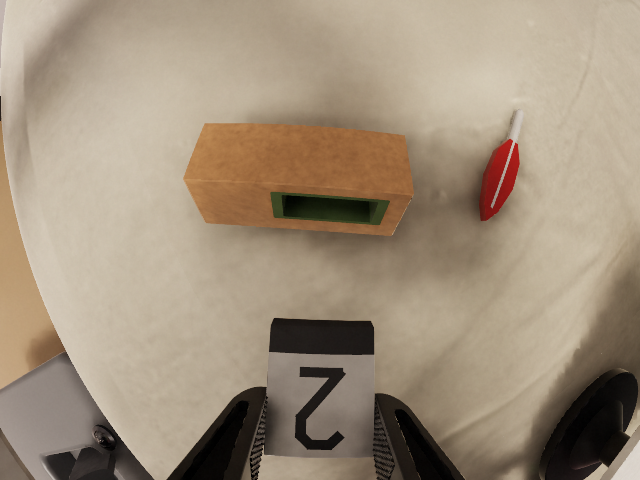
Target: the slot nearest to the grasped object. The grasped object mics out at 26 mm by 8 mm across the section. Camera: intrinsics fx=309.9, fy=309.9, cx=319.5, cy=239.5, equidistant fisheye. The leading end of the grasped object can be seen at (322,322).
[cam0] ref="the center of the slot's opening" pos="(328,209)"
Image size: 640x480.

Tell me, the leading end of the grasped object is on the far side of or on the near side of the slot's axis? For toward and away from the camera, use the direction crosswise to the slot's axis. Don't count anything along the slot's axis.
near side
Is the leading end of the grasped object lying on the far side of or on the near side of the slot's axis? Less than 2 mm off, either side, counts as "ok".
near side
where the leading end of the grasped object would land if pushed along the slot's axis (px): (328,197)
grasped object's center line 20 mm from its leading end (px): (320,398)
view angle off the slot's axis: 57°
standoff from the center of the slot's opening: 39.2 mm
